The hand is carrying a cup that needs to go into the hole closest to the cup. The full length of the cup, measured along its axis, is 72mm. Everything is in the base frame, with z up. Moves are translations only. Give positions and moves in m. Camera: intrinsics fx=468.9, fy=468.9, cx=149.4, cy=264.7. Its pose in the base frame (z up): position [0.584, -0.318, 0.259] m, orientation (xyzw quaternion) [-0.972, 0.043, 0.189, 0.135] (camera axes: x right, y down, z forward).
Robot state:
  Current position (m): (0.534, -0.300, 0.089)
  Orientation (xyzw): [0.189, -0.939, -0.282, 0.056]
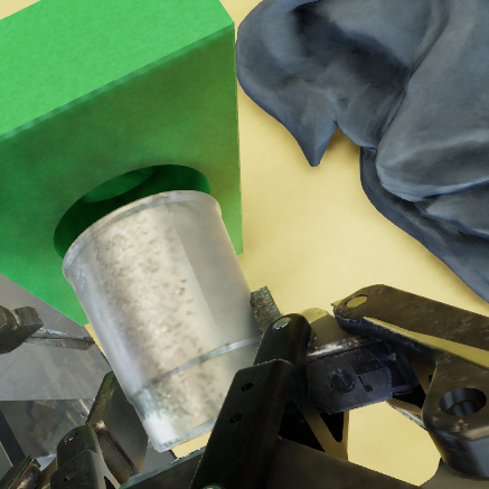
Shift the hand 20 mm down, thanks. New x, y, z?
(0.534, -0.300, 0.069)

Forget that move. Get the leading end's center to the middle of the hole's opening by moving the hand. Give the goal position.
(0.529, -0.289, 0.084)
